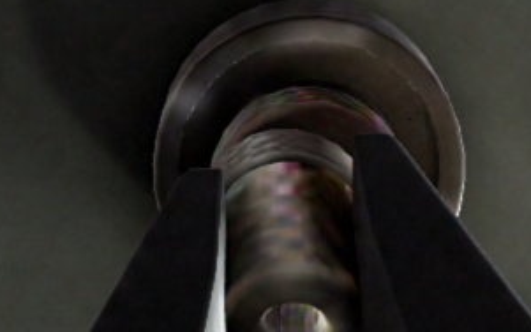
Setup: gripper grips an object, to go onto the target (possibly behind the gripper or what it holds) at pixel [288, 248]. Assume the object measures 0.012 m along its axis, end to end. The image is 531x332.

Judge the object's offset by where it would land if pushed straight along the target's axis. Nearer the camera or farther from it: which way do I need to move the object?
Farther from it.

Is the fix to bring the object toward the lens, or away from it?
Away from the lens, 5 mm.

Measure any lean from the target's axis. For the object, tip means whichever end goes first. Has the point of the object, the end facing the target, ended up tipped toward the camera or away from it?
Toward the camera

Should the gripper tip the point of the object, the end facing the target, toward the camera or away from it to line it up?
Away from it

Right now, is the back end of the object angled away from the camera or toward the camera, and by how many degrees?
Away from the camera, 26 degrees
